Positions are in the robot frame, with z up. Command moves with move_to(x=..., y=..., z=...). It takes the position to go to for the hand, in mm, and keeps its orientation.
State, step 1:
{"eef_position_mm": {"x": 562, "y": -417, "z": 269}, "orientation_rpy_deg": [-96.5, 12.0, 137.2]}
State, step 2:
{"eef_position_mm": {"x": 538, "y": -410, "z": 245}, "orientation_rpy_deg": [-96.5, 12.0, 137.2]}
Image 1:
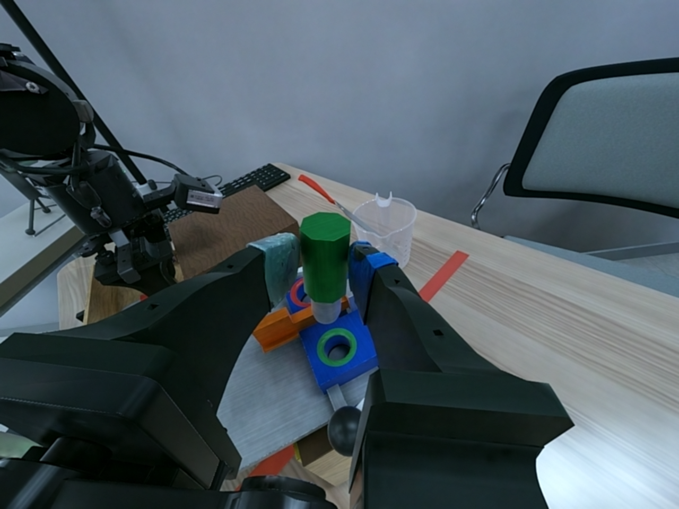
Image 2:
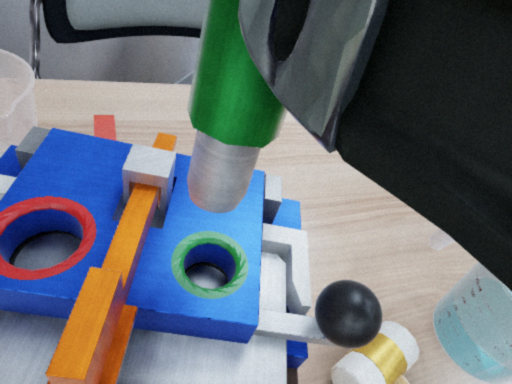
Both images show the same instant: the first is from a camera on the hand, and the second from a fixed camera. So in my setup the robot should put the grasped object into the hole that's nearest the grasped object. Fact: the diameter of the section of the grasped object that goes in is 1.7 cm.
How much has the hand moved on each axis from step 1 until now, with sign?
{"x": -24, "y": 7, "z": -24}

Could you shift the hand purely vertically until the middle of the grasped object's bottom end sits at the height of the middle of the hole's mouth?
move_to(x=538, y=-410, z=213)

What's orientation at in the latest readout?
[-96.5, 12.0, 137.2]

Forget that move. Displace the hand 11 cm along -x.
move_to(x=428, y=-410, z=245)
